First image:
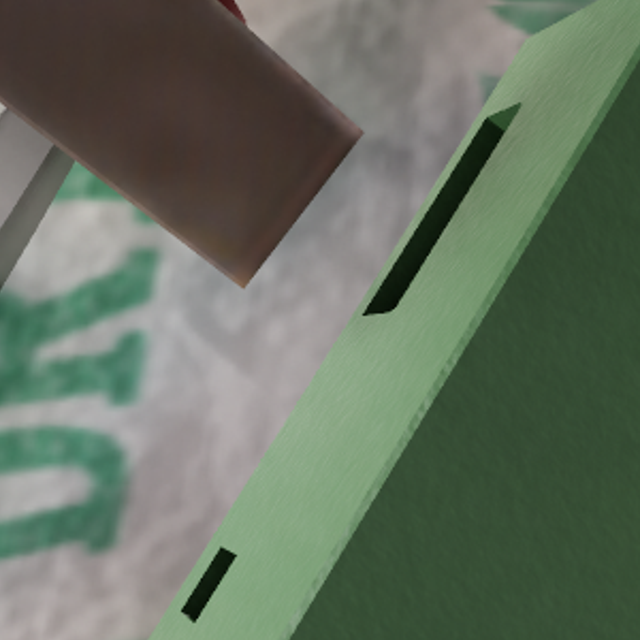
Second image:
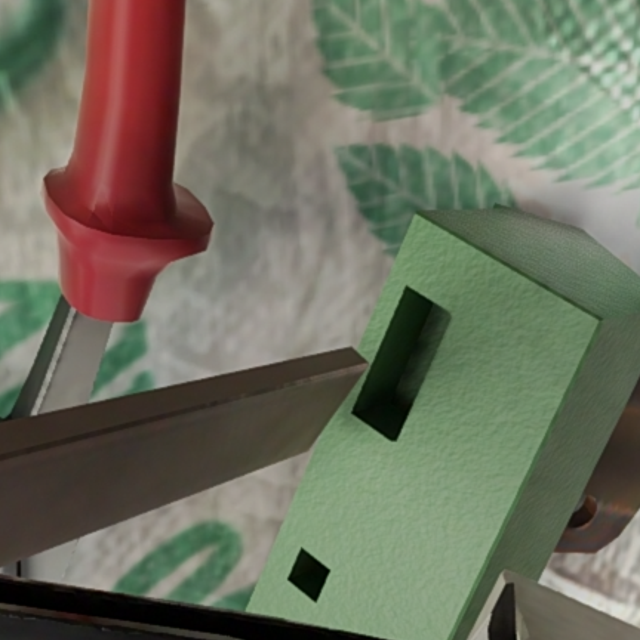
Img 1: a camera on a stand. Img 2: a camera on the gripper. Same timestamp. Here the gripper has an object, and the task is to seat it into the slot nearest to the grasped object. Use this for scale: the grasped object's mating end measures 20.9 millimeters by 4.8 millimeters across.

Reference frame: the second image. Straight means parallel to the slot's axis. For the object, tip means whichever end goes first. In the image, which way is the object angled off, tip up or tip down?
Tip up
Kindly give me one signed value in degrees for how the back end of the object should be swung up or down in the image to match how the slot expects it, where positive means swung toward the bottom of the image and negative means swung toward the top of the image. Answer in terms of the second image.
-1.9°
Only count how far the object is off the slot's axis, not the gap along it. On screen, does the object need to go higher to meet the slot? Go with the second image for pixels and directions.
Yes
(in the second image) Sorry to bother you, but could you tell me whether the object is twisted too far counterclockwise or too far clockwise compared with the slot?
Clockwise
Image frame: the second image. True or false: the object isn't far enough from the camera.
False
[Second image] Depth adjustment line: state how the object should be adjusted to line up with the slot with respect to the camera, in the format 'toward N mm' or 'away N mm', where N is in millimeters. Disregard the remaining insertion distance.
toward 8.3 mm
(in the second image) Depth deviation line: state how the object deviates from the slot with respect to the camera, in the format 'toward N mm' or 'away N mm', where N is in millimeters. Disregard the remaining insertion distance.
away 8.3 mm
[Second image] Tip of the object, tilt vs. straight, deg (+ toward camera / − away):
-6.2°
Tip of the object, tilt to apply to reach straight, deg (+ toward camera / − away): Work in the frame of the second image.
6.2°
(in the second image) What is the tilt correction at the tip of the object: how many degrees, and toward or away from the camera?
6.2° toward the camera
